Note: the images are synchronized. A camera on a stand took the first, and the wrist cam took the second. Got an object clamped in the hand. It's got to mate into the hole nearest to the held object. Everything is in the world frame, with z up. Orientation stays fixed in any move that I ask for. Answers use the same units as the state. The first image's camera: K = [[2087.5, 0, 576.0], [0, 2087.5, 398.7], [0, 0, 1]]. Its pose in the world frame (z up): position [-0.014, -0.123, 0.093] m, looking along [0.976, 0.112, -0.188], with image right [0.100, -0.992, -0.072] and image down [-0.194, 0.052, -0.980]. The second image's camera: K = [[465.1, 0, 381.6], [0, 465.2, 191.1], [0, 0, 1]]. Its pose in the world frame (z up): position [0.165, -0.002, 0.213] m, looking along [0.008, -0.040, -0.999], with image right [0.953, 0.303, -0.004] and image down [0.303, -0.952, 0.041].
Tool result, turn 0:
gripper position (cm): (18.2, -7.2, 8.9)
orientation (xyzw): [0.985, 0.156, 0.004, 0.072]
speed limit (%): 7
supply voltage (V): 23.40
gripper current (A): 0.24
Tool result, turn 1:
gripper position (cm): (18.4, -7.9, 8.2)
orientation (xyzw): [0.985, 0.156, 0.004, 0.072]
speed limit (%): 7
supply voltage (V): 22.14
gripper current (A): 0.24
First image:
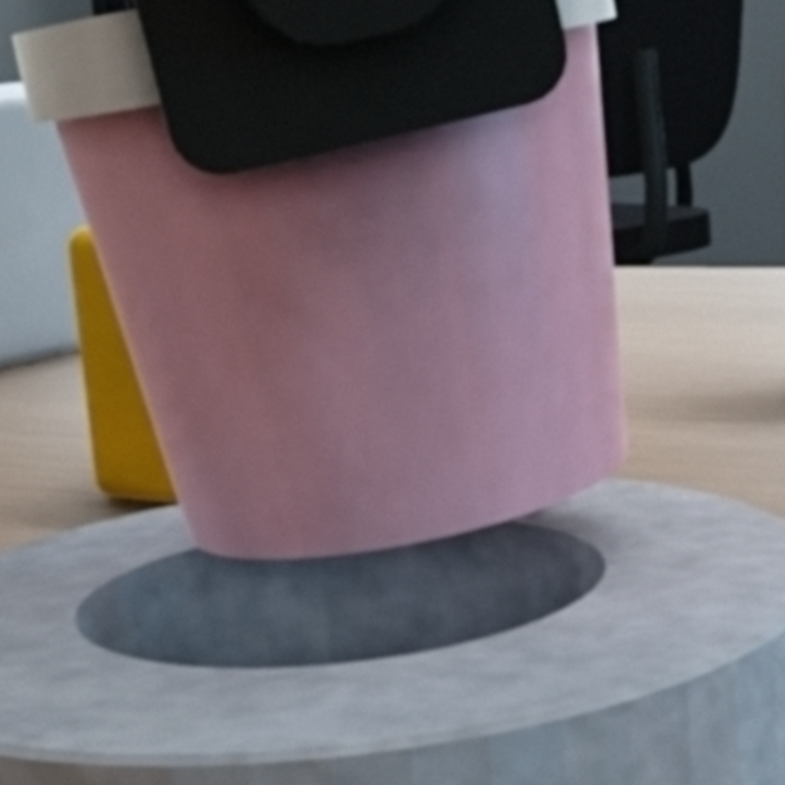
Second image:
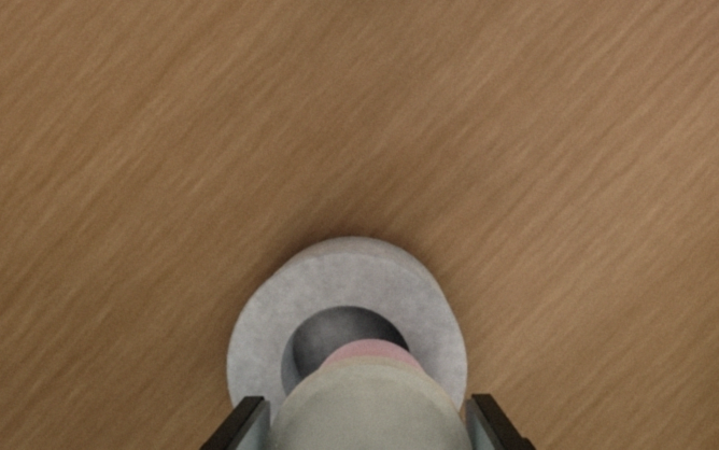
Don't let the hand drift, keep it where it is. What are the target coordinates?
(18.4, -7.9, 8.2)

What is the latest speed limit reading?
7%

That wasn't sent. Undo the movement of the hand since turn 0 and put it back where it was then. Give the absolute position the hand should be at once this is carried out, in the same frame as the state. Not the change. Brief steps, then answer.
Now at (18.4, -7.9, 8.2)
Move by (-0.2, 0.7, 0.7)
x: 18.4 - 0.2 = 18.2
y: -7.9 + 0.7 = -7.2
z: 8.2 + 0.7 = 8.9
Answer: (18.2, -7.2, 8.9)
